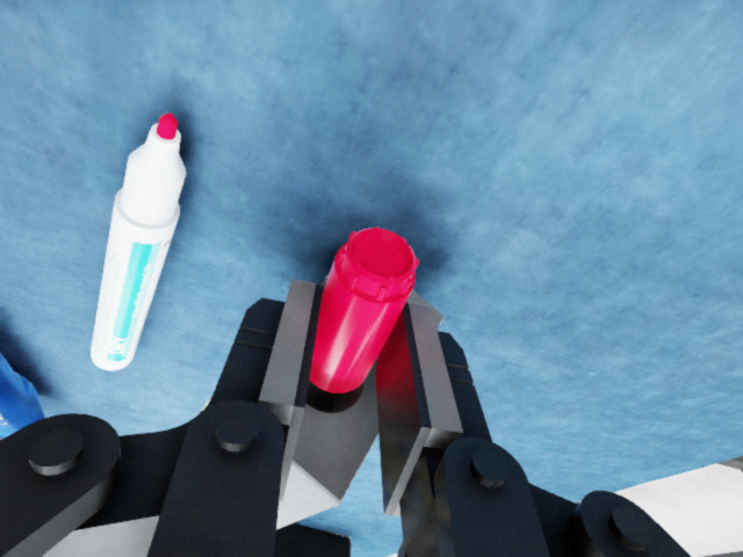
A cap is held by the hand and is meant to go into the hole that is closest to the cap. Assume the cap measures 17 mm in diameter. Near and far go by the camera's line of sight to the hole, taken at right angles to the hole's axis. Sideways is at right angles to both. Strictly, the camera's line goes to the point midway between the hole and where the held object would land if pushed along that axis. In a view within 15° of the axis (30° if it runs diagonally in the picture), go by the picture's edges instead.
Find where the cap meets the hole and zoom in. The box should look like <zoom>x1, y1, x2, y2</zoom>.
<zoom>210, 130, 550, 470</zoom>
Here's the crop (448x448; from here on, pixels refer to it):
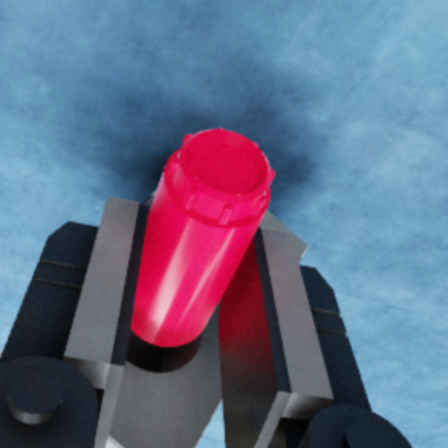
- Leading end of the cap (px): (165, 307)
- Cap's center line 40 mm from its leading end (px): (220, 177)
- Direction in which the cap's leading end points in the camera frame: [-0.26, 0.60, 0.76]
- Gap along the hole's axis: 2.5 mm
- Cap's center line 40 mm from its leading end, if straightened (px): (283, 201)
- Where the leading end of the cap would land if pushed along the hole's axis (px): (159, 312)
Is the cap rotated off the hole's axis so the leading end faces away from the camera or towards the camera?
Away
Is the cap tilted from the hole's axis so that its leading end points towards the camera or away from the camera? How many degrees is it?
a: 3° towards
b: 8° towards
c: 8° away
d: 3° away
c
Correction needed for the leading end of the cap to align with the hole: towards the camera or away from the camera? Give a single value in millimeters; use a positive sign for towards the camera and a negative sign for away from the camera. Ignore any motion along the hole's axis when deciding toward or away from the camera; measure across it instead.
1.8
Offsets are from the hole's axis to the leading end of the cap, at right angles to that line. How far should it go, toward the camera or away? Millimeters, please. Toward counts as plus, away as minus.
+1.8 mm
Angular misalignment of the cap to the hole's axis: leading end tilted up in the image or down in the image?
Down
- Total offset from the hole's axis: 1.8 mm
